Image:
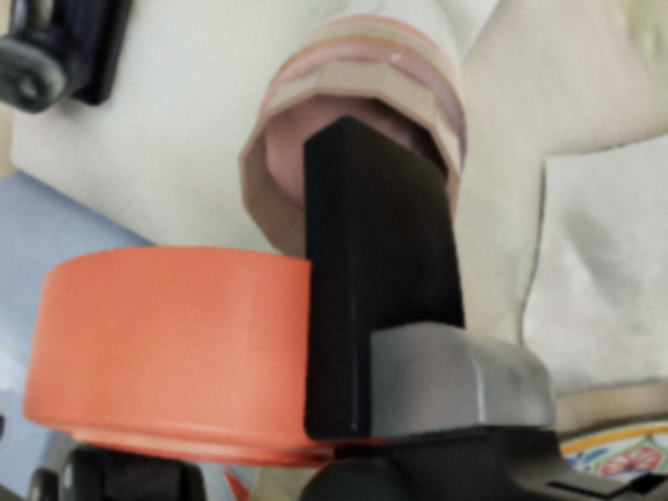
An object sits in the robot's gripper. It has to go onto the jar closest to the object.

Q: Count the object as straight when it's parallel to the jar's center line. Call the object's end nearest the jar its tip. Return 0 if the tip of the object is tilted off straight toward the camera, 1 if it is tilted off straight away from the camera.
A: 0

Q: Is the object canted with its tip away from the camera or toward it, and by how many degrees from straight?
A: Tip toward the camera, 23°

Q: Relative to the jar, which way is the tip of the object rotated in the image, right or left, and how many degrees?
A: Left, 17 degrees

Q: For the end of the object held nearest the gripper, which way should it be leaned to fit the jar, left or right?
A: left

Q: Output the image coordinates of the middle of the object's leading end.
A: (223, 321)

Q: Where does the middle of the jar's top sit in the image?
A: (346, 193)

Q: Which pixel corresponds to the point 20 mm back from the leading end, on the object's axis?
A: (210, 452)

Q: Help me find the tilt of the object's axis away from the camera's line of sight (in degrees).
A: 74 degrees

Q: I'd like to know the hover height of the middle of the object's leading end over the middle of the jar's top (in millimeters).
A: 43.7 mm

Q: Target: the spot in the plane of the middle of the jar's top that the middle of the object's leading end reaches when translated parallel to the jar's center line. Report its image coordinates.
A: (293, 173)

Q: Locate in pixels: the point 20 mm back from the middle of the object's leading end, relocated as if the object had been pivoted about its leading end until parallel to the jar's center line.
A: (170, 427)
